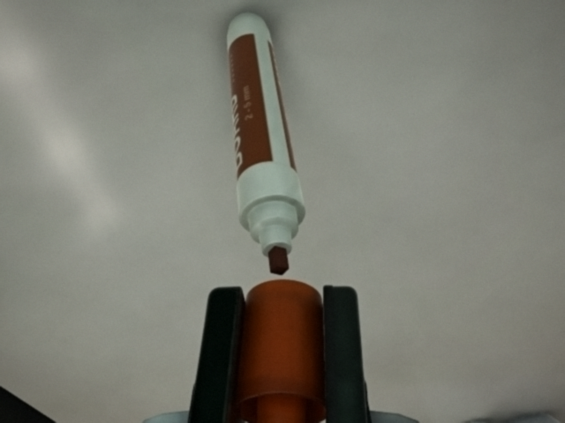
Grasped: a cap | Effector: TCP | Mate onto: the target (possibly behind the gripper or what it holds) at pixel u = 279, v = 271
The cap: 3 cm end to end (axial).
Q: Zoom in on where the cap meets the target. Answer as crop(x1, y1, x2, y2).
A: crop(180, 233, 370, 423)
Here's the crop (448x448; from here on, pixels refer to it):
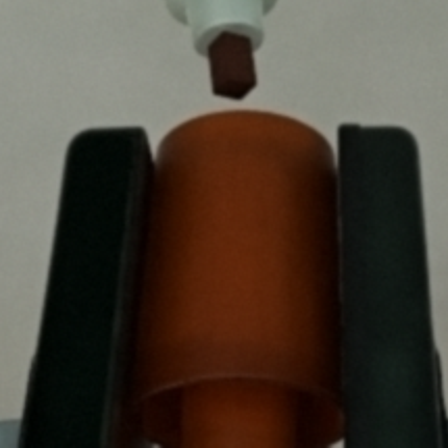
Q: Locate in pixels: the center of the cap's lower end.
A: (245, 159)
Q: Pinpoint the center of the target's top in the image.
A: (235, 90)
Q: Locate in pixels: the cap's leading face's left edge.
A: (155, 161)
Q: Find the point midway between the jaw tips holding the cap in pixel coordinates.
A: (246, 172)
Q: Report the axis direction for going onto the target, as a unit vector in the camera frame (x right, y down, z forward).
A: [-0.12, -0.77, 0.63]
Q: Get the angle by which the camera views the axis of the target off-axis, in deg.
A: 58
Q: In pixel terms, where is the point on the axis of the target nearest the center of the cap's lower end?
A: (243, 150)
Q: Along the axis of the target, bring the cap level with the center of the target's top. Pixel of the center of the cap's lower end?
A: (237, 100)
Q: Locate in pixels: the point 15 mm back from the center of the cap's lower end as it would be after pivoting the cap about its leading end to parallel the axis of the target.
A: (264, 304)
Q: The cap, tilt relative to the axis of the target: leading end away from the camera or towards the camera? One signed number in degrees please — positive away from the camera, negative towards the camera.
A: 4
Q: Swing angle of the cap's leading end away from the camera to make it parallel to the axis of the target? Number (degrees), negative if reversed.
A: -4
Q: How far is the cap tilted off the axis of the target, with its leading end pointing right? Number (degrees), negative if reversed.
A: 8
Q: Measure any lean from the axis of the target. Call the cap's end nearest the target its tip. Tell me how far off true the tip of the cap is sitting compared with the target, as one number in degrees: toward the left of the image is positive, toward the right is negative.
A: -8°
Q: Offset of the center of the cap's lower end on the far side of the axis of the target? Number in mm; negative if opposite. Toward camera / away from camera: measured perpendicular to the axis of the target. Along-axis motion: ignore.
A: 2
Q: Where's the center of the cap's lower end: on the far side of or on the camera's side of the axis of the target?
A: far side
